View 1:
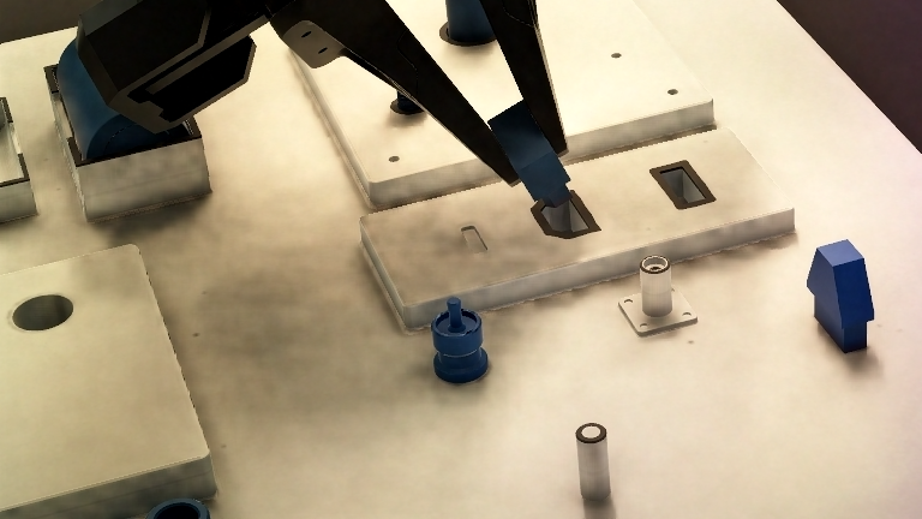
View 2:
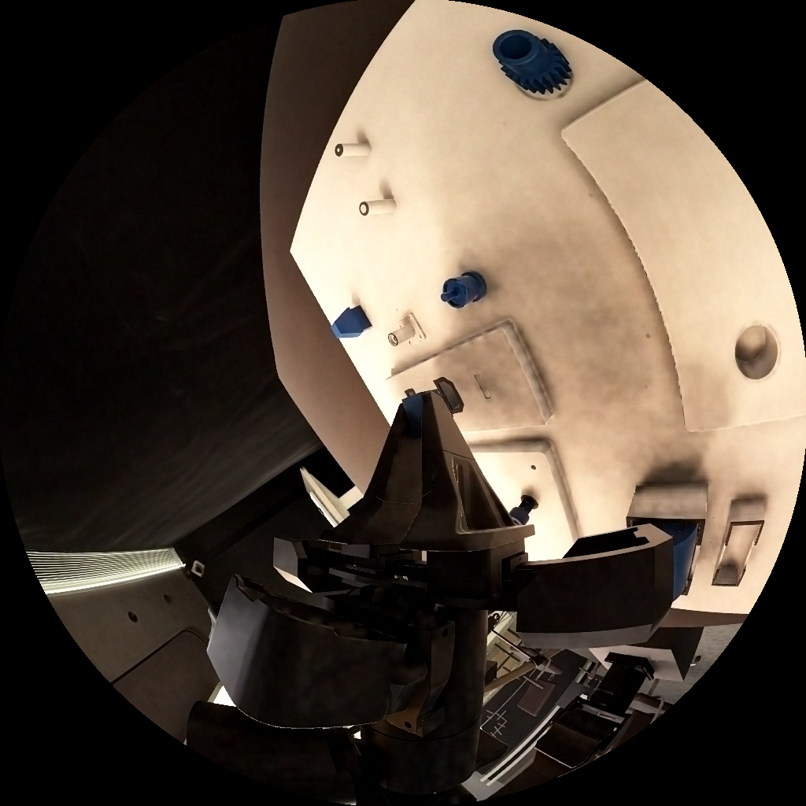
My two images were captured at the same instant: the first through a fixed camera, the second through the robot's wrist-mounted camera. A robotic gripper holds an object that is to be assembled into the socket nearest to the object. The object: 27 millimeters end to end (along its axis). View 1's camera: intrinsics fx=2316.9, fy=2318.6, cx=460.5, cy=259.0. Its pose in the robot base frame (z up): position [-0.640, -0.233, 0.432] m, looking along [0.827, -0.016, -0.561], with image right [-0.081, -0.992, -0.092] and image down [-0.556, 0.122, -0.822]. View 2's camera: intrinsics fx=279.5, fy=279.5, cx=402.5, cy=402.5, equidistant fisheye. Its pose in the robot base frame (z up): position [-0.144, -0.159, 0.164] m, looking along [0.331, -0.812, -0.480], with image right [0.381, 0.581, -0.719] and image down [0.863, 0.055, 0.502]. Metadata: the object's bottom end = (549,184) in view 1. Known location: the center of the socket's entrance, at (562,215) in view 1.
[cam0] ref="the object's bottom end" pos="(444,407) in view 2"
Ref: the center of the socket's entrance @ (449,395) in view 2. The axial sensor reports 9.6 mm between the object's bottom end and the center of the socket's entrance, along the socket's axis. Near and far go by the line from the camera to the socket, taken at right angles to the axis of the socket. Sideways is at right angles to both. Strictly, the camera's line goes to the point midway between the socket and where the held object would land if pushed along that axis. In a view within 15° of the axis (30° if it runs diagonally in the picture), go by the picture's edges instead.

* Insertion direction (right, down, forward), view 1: [0.09, 0.82, 0.56]
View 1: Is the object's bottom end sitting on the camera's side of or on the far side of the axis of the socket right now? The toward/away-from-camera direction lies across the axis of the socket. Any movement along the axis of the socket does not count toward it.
Far side
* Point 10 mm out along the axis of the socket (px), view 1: (560,186)
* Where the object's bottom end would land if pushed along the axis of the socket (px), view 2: (454,399)
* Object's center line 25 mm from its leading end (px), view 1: (521,138)
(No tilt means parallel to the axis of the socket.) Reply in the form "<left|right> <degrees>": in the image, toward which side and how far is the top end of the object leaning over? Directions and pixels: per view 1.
left 16
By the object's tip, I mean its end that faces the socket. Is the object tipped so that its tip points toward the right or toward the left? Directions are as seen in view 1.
Its tip points toward the right.
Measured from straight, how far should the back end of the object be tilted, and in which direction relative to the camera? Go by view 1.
24°, away from the camera
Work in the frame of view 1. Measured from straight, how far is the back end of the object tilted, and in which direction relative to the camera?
24°, toward the camera
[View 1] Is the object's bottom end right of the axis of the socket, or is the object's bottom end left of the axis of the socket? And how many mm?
Left, 3.0 mm
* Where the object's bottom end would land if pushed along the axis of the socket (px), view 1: (552,212)
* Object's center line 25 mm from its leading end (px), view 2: (419,415)
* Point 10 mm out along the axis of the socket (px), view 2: (438,404)
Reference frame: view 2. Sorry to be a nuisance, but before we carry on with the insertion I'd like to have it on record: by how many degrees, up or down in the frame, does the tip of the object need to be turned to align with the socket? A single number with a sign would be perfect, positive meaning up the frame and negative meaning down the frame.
+11°
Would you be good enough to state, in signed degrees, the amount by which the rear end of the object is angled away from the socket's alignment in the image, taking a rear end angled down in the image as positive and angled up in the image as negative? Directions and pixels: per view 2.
-11°
